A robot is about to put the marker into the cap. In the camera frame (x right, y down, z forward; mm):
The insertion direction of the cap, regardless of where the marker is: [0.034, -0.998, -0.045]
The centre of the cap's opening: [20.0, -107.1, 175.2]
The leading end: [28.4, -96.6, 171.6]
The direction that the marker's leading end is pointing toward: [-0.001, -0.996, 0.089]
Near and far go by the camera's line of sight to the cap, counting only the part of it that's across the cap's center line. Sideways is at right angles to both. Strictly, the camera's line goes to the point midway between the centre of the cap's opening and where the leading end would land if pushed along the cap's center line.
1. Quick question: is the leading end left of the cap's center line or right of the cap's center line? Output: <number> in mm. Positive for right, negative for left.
9.2

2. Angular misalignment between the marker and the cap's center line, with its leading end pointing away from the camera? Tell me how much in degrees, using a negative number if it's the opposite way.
7

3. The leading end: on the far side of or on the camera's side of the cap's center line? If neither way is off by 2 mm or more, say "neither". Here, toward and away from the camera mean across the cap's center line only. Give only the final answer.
Camera's side

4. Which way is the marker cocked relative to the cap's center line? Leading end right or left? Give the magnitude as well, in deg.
3° left
